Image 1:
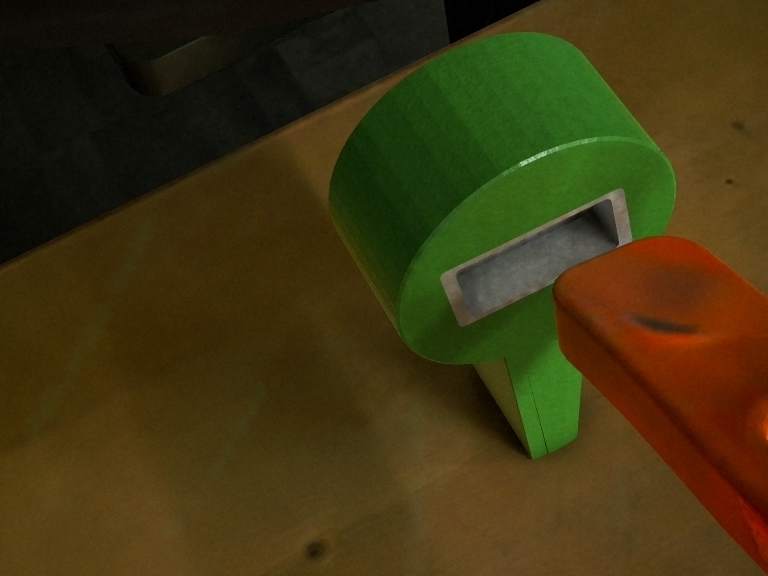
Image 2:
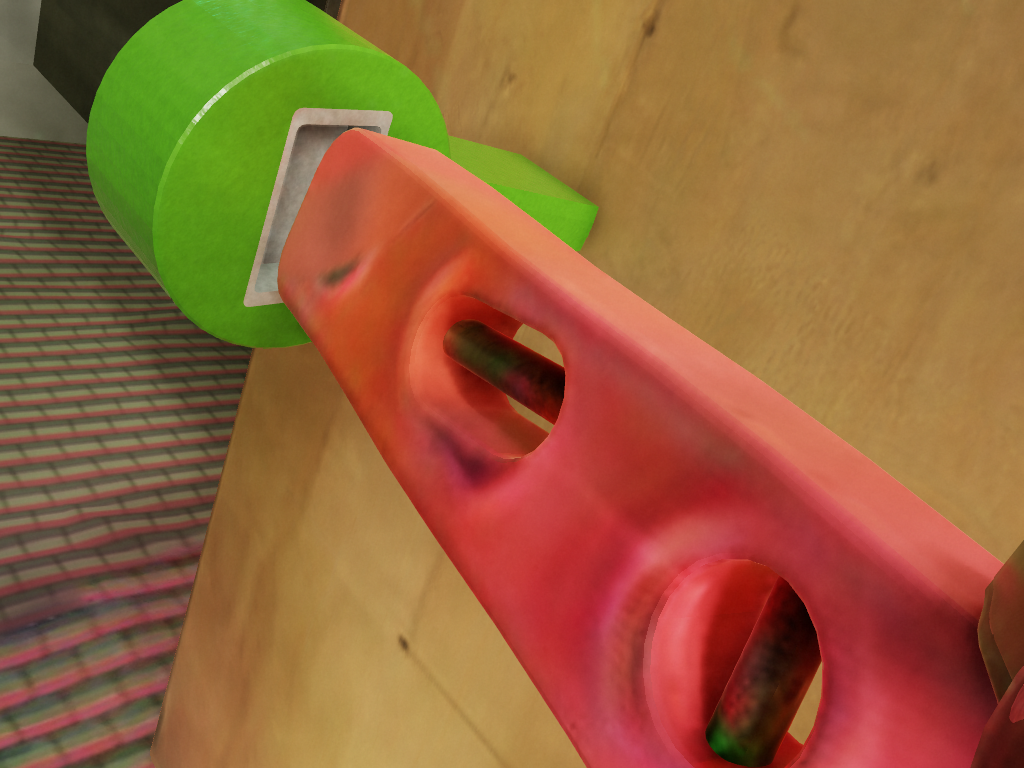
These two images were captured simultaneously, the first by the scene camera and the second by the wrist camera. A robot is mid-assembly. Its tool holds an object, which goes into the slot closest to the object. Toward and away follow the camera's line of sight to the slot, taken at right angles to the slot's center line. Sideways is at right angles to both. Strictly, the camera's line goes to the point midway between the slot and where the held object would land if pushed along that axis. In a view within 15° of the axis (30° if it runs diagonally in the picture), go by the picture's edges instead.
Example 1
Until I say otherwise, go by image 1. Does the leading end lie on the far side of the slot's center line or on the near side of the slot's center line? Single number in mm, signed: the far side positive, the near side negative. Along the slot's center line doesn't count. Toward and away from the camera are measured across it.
-3.5

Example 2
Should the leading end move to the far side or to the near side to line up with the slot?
far side

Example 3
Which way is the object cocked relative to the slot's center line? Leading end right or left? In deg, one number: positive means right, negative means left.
-8

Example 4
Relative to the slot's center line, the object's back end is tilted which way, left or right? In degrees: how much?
right, 8°

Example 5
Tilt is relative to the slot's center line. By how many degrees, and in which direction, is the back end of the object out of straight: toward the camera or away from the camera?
11°, toward the camera

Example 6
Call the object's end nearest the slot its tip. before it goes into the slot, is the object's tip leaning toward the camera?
no

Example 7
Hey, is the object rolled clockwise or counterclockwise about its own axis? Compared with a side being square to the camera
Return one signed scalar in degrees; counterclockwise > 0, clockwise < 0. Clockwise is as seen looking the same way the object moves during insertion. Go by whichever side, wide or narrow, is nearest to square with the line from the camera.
-35

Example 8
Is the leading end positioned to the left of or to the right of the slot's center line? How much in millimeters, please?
right, 9.8 mm

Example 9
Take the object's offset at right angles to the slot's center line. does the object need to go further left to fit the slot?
yes

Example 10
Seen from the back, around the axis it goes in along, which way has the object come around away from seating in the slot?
Clockwise

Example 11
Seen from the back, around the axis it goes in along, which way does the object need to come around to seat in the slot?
Counterclockwise

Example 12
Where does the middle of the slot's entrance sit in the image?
(539,258)

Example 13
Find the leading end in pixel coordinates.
(607,278)

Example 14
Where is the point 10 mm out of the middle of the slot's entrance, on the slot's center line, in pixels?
(561,290)

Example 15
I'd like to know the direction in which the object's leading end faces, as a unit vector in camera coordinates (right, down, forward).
[-0.46, -0.54, 0.71]

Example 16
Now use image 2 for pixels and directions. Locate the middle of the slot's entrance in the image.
(317,210)

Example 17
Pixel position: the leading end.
(342,207)

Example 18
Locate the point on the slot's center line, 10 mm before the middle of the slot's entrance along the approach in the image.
(340,231)

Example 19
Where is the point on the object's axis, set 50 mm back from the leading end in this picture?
(445,317)

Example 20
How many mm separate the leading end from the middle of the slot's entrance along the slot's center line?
16.3 mm

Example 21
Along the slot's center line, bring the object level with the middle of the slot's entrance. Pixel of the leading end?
(302,173)

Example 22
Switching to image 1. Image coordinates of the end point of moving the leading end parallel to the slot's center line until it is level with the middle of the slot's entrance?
(570,227)
